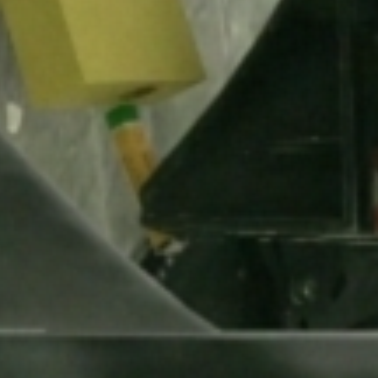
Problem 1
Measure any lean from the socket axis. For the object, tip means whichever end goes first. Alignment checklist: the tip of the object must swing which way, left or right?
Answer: right

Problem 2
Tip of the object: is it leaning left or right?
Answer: Left.

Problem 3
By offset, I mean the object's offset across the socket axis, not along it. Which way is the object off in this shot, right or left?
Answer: It's off to the left.

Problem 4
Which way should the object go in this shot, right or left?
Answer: It should go right.
